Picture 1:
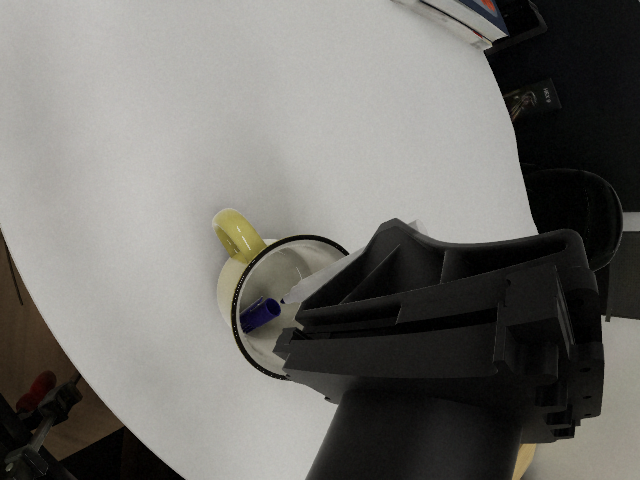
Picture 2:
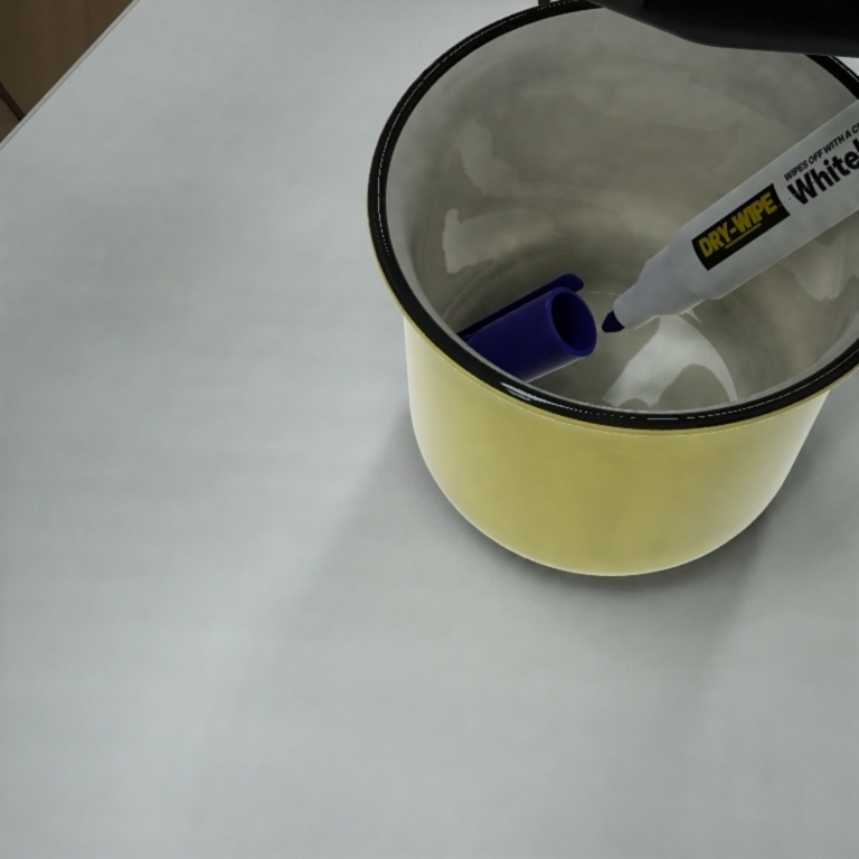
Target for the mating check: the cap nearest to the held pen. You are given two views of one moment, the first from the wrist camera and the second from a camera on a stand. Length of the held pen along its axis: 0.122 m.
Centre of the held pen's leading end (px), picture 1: [280, 302]
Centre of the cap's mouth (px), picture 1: [273, 307]
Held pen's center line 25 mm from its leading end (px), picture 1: [302, 292]
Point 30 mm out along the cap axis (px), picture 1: [299, 289]
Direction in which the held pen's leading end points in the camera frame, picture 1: [-0.69, 0.44, 0.58]
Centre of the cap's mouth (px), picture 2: [573, 321]
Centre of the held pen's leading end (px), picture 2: [603, 329]
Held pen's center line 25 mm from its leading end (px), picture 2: [687, 272]
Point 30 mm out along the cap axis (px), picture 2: [689, 264]
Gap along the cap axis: 5.4 mm
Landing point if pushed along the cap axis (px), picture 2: [584, 338]
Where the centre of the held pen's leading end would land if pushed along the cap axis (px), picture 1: [276, 305]
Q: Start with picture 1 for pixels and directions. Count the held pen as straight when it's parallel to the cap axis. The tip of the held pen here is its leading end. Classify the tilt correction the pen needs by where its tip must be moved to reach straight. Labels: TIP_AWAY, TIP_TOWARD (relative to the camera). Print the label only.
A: TIP_TOWARD
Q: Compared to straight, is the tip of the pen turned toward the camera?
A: No
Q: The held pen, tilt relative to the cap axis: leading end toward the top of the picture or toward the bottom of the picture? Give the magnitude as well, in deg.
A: 5° up
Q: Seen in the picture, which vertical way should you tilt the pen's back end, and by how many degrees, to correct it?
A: Up, 5°
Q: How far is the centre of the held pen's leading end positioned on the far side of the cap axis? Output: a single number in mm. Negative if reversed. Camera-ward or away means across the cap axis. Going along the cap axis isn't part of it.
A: 4.4
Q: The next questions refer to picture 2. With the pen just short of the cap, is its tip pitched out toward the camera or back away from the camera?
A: Back away from the camera
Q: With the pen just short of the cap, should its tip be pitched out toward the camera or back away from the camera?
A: Out toward the camera
